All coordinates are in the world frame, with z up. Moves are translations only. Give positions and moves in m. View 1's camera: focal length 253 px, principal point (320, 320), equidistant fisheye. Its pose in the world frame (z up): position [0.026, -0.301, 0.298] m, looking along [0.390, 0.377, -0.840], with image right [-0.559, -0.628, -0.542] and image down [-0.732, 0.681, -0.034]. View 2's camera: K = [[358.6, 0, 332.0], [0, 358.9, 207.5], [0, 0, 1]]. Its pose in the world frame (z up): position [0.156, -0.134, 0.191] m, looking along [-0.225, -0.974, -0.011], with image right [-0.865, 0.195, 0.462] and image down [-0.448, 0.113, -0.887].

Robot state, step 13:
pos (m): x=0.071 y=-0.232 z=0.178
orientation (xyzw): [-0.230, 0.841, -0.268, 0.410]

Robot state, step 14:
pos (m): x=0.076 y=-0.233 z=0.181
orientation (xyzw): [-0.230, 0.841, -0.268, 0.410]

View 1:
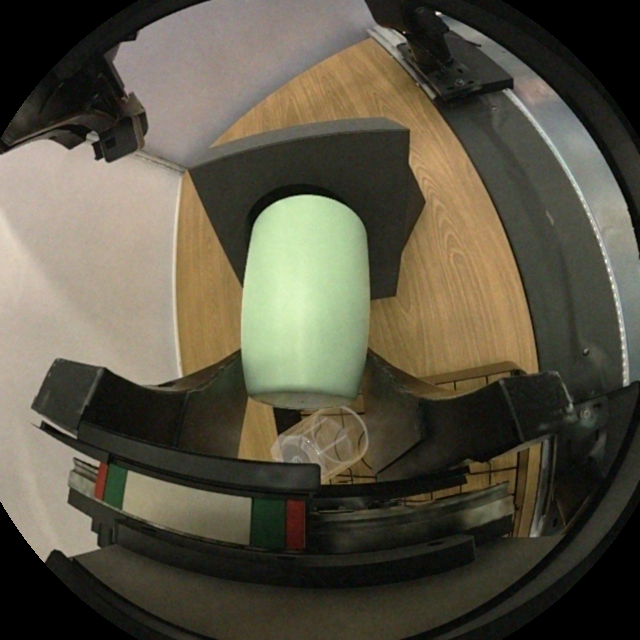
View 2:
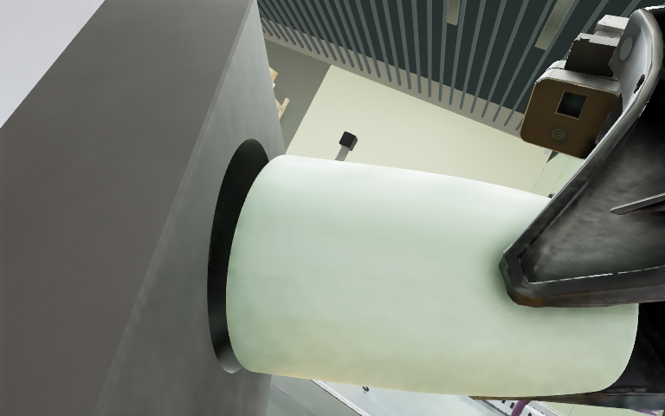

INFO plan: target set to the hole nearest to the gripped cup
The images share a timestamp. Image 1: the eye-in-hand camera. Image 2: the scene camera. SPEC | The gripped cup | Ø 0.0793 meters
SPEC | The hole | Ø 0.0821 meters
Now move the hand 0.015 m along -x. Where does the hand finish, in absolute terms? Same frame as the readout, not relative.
x=0.061 y=-0.233 z=0.181

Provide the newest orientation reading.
[-0.230, 0.841, -0.268, 0.410]

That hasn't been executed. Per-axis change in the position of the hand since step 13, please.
x=0.005 y=-0.001 z=0.003

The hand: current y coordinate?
-0.233
